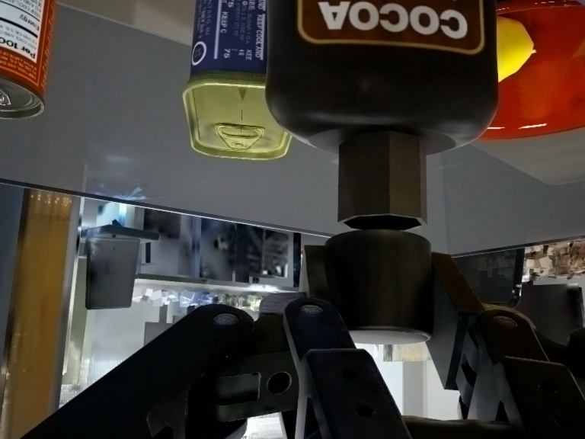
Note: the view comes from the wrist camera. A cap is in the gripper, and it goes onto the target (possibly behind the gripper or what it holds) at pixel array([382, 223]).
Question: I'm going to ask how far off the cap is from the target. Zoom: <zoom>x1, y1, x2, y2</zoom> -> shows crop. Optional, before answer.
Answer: <zoom>270, 170, 450, 350</zoom>
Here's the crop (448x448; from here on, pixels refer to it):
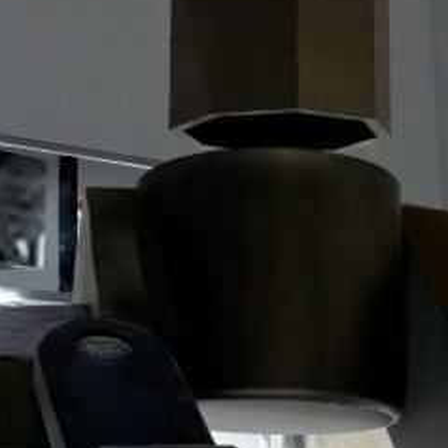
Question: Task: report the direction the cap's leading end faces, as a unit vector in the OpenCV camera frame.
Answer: [0.05, -0.95, 0.32]
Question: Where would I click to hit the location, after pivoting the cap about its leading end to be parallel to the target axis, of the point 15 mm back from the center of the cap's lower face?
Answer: (266,317)
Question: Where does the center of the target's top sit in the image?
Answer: (279,134)
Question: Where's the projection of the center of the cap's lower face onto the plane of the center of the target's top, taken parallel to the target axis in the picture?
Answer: (266,139)
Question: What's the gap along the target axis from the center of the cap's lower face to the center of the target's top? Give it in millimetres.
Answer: 5.6 mm
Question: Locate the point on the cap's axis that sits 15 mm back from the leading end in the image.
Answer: (265,315)
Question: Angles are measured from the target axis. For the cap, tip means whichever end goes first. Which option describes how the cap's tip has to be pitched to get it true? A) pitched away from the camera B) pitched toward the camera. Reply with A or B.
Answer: B
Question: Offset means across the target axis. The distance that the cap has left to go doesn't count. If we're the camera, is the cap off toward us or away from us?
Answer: away from us
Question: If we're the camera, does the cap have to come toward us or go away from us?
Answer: toward us
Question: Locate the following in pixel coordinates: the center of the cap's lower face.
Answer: (266,186)
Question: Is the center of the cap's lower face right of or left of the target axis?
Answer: Left
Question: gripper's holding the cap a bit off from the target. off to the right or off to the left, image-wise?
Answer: to the left
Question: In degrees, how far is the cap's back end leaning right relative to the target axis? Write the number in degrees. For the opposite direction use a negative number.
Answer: 0
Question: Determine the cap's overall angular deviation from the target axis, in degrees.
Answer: 7
